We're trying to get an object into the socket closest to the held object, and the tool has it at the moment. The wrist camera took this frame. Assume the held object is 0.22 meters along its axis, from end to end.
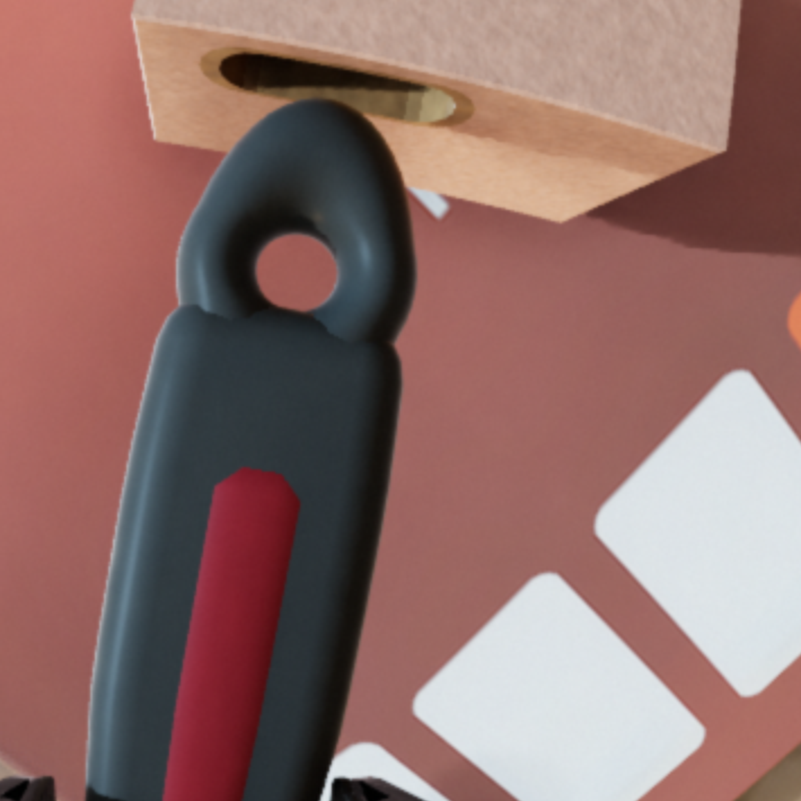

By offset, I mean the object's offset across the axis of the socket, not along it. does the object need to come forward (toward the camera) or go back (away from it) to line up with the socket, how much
back, 1.8 mm

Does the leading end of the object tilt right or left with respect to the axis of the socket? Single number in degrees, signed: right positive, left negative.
0

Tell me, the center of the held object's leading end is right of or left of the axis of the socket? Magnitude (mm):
0.6 mm left

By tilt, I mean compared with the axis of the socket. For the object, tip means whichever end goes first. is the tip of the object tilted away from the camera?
yes

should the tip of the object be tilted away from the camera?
no
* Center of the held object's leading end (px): (329, 101)
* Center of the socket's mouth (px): (337, 88)
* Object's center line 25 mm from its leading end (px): (290, 309)
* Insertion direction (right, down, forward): [0.17, -0.97, -0.15]
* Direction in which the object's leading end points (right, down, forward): [0.18, -0.98, -0.11]
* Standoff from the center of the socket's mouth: 2.3 mm
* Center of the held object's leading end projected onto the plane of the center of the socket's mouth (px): (332, 82)
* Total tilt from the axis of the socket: 3°
